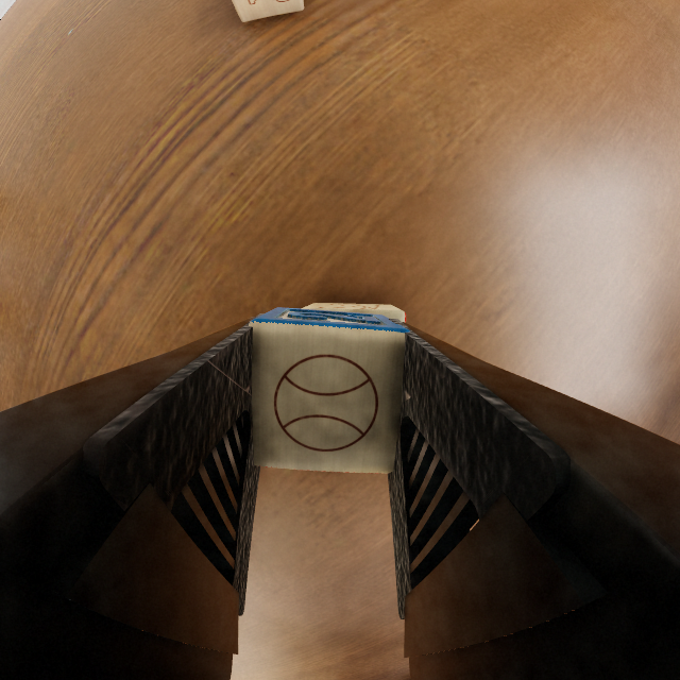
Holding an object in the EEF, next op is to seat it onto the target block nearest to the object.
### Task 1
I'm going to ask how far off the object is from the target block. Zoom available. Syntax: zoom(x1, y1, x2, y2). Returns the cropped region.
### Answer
zoom(130, 250, 430, 550)
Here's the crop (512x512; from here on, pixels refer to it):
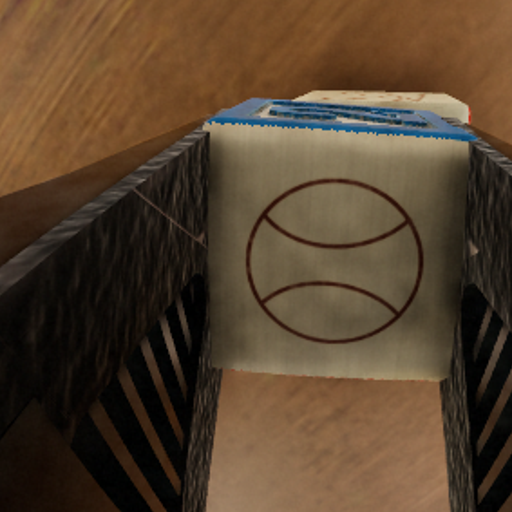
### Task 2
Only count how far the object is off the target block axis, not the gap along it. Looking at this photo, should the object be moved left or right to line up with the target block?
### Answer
It should be moved right.
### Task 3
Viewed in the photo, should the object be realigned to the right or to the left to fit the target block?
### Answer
Right
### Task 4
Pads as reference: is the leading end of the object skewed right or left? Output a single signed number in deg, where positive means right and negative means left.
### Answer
0
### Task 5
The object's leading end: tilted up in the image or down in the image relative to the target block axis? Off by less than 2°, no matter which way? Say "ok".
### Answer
ok
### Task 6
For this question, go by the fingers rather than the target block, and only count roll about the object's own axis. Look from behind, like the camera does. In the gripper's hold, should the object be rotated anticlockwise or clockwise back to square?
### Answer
It should be rotated anticlockwise by 2 degrees.
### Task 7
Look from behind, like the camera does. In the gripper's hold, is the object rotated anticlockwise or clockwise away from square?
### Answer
It's rotated clockwise by 2 degrees.
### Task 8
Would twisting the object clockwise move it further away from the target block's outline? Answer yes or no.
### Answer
Yes
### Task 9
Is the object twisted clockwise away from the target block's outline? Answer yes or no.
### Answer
Yes
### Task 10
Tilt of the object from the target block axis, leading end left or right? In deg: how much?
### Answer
5° left
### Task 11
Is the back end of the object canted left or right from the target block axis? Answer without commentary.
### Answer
right
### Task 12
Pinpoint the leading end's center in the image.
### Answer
[334, 197]
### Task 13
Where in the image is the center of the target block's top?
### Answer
[376, 193]
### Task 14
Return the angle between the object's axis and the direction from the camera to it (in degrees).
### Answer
14
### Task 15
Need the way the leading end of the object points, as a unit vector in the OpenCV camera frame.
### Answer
[-0.04, -0.17, 0.98]
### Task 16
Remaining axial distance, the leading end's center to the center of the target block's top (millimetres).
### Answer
Can't tell exactly when looking along the axis: probably 0 to 8 mm. A side view would help.
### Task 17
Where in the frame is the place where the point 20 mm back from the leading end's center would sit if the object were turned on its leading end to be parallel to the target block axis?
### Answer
[321, 235]
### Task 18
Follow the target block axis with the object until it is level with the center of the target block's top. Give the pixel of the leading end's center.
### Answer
[336, 193]
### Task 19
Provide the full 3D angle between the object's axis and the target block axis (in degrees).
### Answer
5
